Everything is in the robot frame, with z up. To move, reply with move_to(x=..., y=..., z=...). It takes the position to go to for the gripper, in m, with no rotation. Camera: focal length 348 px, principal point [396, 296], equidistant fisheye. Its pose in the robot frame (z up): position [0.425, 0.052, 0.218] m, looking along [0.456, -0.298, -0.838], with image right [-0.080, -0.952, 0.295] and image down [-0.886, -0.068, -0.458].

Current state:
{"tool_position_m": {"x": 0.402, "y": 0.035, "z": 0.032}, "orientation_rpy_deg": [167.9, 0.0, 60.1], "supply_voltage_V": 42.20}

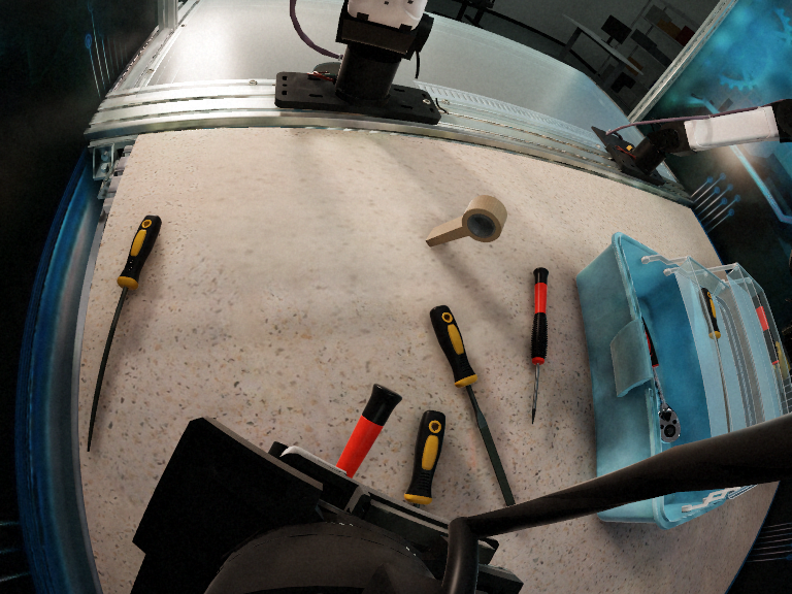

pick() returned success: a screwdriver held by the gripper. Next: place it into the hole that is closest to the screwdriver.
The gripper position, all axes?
{"x": 0.402, "y": 0.035, "z": 0.032}
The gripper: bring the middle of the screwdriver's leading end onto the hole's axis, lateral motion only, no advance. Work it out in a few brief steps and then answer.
Now at {"x": 0.402, "y": 0.035, "z": 0.032}
Move by {"x": -0.003, "y": -0.004, "z": -0.011}
x: 0.402 - 0.003 = 0.399
y: 0.035 - 0.004 = 0.031
z: 0.032 - 0.011 = 0.021
So: move_to(x=0.399, y=0.031, z=0.021)
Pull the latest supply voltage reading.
42.20 V
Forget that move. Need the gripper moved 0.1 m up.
move_to(x=0.402, y=0.035, z=0.132)
